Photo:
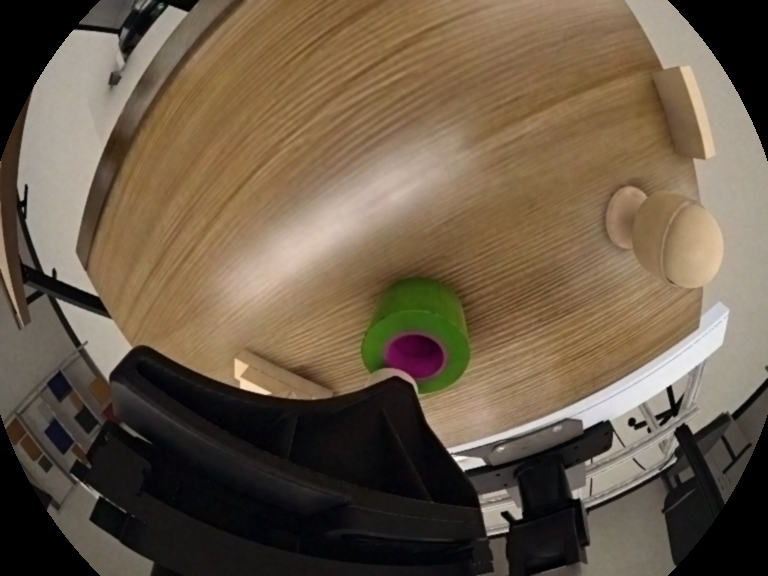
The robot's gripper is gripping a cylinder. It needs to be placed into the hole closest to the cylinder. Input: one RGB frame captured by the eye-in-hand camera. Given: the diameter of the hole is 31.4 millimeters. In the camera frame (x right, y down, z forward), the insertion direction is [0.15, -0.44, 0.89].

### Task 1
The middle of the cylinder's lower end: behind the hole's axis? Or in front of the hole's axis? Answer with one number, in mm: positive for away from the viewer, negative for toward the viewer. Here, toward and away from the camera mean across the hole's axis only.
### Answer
18.7
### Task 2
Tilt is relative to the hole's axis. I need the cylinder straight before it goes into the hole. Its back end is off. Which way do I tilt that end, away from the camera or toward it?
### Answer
Away from the camera.
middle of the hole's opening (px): [415, 357]
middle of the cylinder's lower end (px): [391, 388]
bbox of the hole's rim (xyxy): [386, 334, 443, 378]
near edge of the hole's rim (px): [418, 334]
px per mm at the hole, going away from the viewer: 1.4
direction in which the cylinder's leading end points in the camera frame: [0.15, -0.31, 0.94]
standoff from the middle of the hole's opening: 7.5 mm
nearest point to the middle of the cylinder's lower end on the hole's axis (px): [414, 367]
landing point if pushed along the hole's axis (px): [393, 379]
